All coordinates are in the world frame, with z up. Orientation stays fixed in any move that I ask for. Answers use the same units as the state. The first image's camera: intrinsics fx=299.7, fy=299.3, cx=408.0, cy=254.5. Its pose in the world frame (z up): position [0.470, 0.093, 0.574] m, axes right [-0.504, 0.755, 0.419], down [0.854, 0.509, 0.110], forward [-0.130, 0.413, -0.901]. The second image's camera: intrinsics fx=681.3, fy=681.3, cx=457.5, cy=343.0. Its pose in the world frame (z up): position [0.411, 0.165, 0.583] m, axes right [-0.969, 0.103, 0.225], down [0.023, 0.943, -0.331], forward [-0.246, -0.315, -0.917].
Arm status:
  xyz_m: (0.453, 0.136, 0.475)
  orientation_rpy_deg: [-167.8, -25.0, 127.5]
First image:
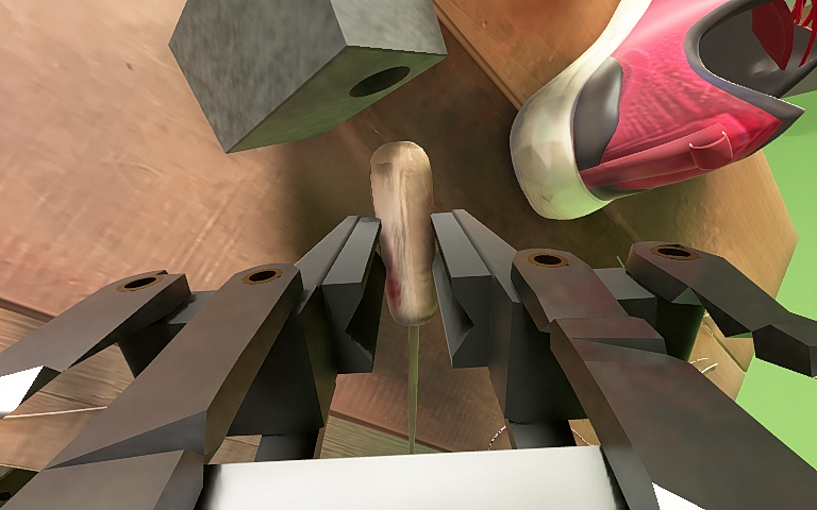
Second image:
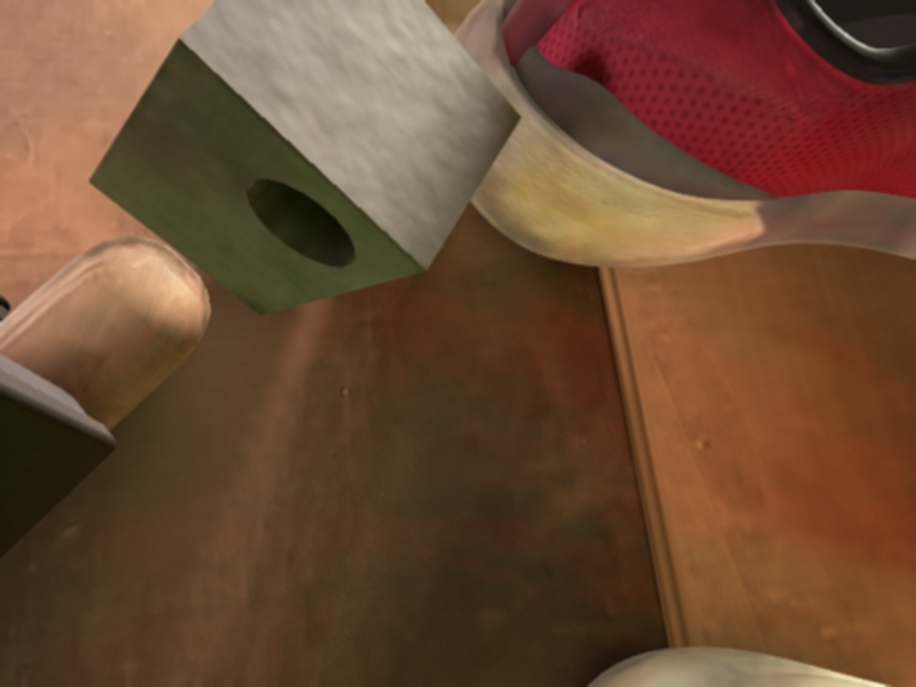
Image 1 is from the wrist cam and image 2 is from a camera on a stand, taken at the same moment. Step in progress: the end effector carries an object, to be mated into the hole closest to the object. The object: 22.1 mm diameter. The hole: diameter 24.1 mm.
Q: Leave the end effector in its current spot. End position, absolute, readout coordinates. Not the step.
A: (0.453, 0.136, 0.475)
